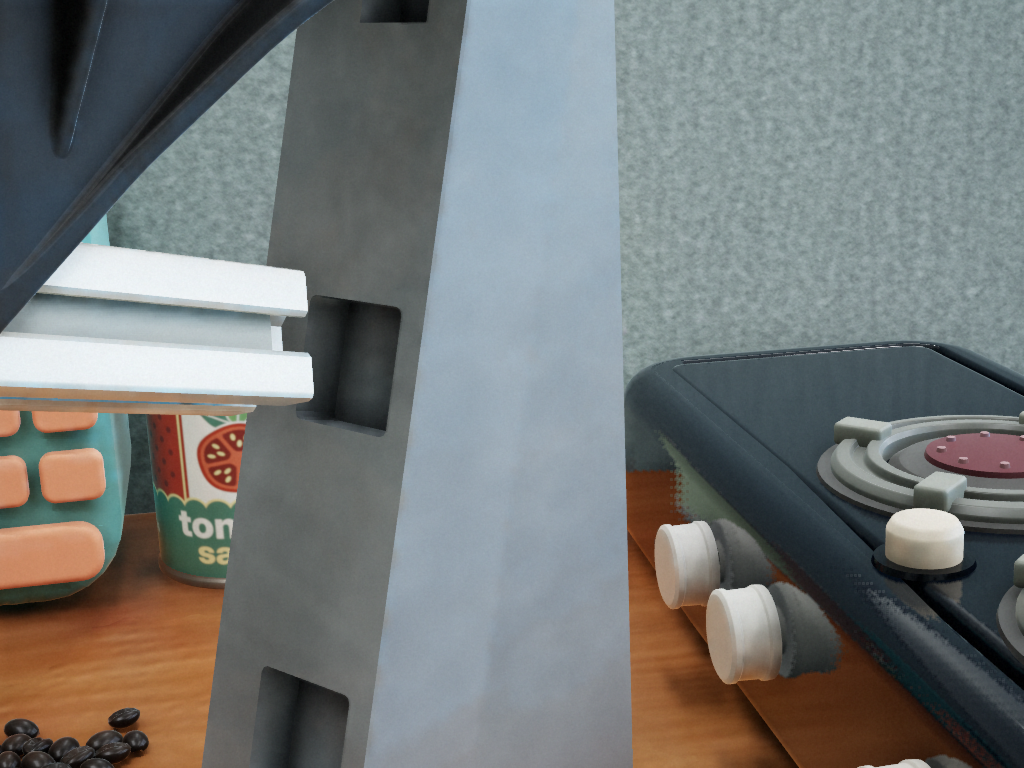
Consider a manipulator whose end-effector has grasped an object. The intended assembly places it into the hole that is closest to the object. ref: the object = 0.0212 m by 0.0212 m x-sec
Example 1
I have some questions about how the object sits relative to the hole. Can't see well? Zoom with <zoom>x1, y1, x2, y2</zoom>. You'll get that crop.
<zoom>0, 80, 610, 690</zoom>
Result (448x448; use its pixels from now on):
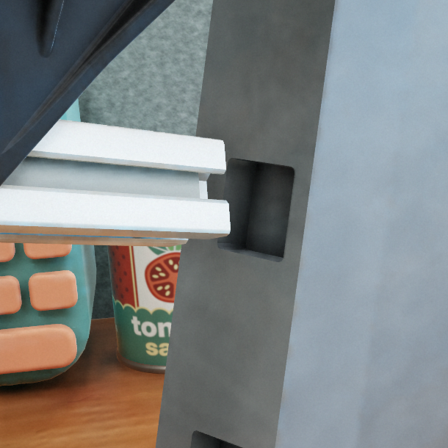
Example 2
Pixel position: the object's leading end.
[194, 194]
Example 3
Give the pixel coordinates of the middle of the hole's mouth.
[254, 208]
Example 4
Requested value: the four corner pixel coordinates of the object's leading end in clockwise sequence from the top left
[159, 155], [223, 138], [230, 235], [165, 247]
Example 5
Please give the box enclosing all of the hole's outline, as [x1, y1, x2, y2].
[216, 157, 295, 263]
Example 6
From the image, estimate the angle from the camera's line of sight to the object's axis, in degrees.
48
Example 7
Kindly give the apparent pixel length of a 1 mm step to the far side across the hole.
3.0
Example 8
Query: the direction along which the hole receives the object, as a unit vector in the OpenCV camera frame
[0.62, 0.04, 0.78]
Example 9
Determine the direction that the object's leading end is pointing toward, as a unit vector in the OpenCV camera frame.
[0.62, 0.04, 0.78]
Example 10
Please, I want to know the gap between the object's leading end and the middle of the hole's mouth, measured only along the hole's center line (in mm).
24
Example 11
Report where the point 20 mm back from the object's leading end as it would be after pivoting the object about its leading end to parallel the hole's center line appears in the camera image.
[122, 188]
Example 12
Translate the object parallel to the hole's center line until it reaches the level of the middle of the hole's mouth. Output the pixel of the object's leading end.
[270, 200]
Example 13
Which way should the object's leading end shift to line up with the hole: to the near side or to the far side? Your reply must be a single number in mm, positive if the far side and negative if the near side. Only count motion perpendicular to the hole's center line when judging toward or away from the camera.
5
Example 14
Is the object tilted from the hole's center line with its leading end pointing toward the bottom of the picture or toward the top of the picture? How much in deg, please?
0 degrees
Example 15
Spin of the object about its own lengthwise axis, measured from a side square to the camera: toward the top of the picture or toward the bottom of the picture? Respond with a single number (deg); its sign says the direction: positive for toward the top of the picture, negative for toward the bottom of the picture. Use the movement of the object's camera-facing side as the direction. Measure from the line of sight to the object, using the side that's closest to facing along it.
12
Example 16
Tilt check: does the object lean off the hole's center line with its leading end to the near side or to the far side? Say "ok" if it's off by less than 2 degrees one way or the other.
ok
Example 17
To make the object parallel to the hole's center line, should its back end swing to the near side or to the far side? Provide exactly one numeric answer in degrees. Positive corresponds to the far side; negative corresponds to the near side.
0
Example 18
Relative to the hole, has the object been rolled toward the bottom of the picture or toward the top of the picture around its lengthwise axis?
Up
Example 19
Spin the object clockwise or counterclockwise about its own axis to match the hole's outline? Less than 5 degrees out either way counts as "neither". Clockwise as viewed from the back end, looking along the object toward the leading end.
Clockwise
